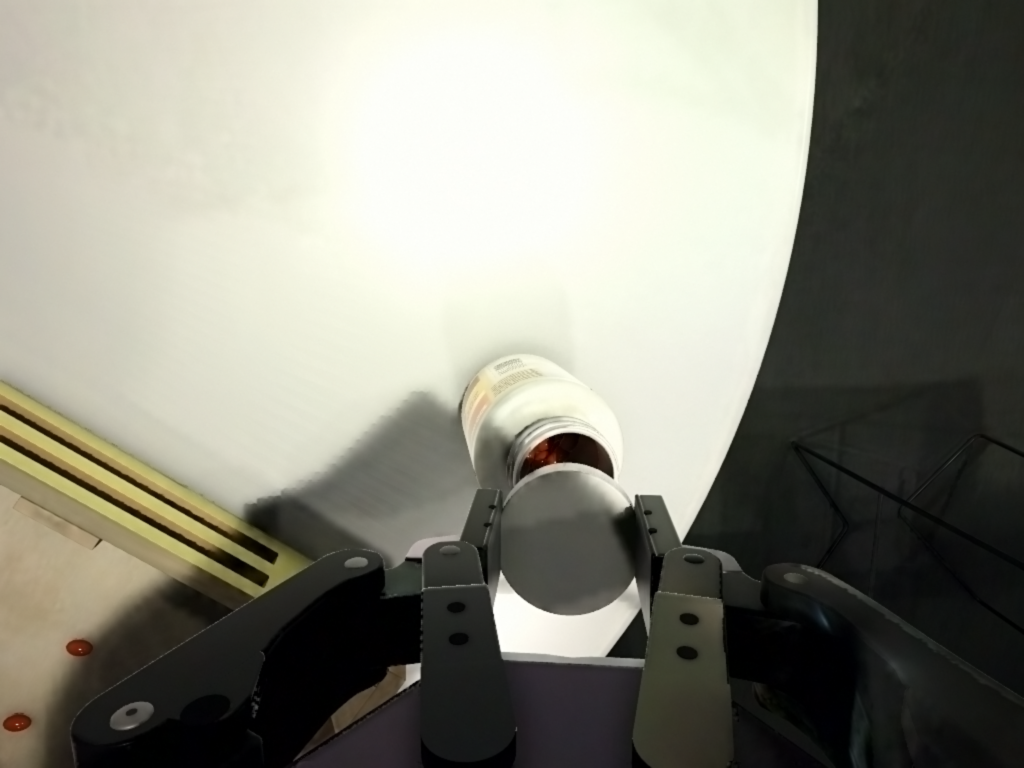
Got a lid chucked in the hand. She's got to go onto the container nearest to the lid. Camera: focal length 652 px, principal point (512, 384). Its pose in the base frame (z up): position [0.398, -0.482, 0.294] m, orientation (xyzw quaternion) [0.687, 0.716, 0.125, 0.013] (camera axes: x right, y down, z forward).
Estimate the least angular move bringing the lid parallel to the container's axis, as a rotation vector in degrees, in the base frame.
[-14, 9, 0]
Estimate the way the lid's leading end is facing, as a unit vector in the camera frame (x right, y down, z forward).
[0.08, -0.04, 1.00]
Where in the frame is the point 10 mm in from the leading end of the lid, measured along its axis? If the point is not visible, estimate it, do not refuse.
(568, 542)
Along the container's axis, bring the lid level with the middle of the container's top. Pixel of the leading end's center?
(546, 495)
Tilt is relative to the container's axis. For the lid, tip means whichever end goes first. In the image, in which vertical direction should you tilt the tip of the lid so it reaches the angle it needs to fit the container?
Up
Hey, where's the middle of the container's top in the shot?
(567, 478)
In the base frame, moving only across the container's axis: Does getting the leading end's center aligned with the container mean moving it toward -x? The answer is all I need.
Yes
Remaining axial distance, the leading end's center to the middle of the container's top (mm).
28.9 mm
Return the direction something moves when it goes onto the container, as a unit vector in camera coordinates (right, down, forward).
[-0.15, -0.20, 0.97]
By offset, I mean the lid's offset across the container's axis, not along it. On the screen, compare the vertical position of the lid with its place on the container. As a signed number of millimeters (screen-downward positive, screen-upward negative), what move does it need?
-5.4 mm
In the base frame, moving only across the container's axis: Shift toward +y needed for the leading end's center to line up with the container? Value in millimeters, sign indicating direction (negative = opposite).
6.4
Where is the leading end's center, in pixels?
(567, 532)
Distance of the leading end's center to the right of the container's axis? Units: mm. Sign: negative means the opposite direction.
-6.8
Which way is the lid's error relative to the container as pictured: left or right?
Left
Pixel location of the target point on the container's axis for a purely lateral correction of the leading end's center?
(591, 513)
